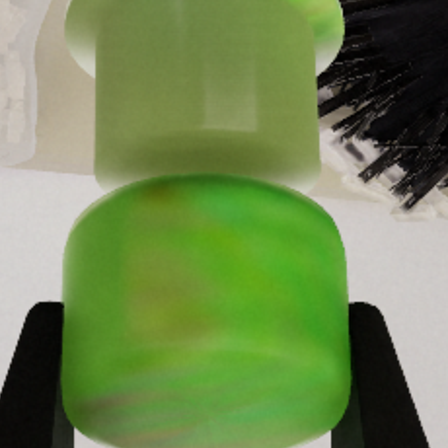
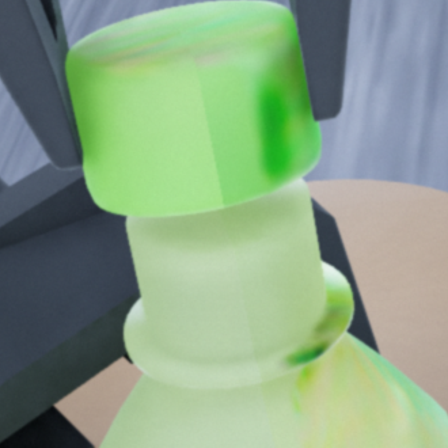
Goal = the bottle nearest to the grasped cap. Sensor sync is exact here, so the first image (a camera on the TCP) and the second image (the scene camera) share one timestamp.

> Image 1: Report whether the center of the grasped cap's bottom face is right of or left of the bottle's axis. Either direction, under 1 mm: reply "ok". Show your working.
Leading end at (205, 251), bottle at (208, 175)
Gap along the axis ≈ 7.3 mm
Pushed straight on, it lands at (204, 189)
Its miss has a component of 3.7 px left
Scale that way ≈ 9.24 px/mm
Offset = 3.7 / 9.24 = 0.4 mm
So: ok

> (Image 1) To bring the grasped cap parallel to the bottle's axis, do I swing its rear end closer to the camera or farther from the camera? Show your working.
If it were straight, the grasped cap would be seen about 68° from end-on
It's seen about 58° from end-on
Its rear end leans 68 - 58 = 10° closer to the camera, so its leading end points farther from the camera
So: Farther

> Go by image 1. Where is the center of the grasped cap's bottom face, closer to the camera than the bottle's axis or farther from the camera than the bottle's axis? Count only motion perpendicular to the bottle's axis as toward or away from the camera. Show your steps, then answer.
Image 1: leading end at (205, 251), bottle at (208, 175)
Image 2: leading end at (207, 172), bottle at (217, 206)
Let g be the gap along the axis, d the offset away from image 1's camera, and s the offset to the right in image 1
s ≈ -0.4 mm
In image 1 it looks 8.1 mm out along the axis: 0.9 g + 0.43 d = 8.1
In image 2 it looks 4.6 mm out along the axis: 0.87 g - 0.49 d - 0.01 s = 4.6
Solving: g = 7.3 mm, d = 3.6 mm
So: Farther
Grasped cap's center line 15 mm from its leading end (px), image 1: (206, 376)
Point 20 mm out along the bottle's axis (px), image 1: (210, 354)
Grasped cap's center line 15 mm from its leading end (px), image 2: (184, 60)
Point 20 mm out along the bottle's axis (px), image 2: (189, 70)
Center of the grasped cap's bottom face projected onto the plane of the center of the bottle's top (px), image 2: (217, 221)
